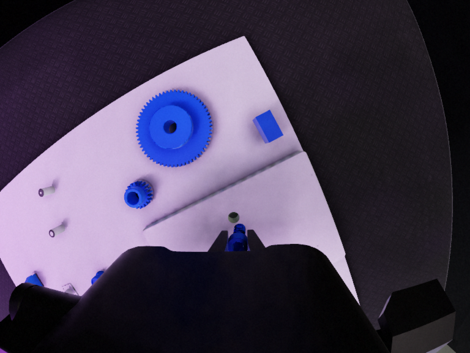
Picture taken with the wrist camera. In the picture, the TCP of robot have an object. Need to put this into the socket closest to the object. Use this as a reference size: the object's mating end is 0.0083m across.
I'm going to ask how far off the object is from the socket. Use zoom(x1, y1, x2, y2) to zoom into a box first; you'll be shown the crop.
zoom(200, 180, 300, 280)
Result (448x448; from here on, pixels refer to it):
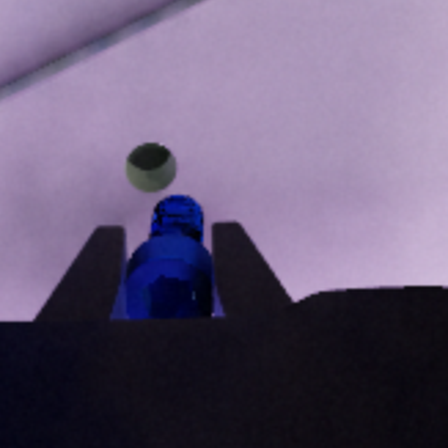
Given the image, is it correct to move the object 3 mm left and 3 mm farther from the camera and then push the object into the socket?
No. That move goes the wrong way. Swing the object's tail end 8 degrees right and 5 degrees closer to the camera, pivoting on its leading end. Shift the object 3 mm left and 3 mm closer to the camera. Then guide it straight in.
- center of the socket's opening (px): [151, 167]
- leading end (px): [178, 216]
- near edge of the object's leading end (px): [173, 193]
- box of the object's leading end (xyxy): [152, 193, 204, 239]
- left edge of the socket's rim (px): [125, 172]
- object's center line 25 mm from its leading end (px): [168, 290]
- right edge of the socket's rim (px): [176, 163]
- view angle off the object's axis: 25 degrees
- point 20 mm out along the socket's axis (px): [156, 202]
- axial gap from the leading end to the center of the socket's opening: 19 mm
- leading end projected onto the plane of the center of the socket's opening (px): [171, 183]
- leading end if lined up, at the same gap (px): [156, 200]
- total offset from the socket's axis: 5 mm
